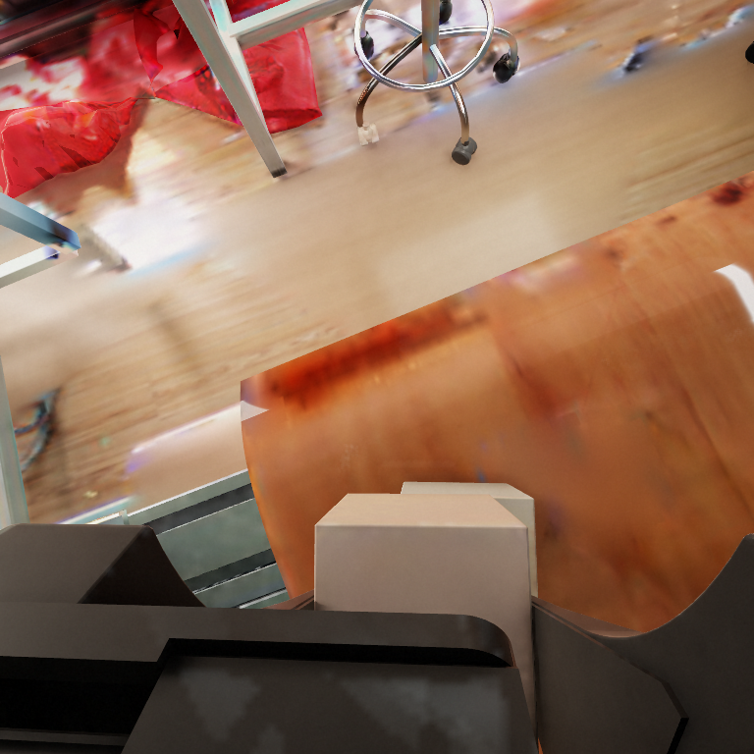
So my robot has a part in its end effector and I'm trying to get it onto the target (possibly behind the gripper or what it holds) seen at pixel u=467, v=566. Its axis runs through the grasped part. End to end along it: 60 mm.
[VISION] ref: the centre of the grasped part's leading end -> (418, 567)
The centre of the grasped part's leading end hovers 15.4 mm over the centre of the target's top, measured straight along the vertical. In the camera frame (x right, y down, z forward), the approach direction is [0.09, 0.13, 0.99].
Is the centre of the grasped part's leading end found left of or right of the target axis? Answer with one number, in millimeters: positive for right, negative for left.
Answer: -20.1
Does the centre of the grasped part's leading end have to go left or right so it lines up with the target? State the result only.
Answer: right
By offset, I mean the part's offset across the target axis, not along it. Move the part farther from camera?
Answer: Yes
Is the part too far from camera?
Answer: No
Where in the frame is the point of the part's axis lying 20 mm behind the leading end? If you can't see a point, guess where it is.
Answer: (419, 585)
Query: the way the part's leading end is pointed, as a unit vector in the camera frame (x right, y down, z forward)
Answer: [0.08, 0.12, 0.99]
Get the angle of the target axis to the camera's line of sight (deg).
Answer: 17
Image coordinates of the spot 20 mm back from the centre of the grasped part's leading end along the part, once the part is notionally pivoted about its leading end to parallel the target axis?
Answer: (418, 585)
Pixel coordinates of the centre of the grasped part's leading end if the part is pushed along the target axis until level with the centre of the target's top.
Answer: (418, 557)
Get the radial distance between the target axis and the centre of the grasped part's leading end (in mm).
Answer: 21.3
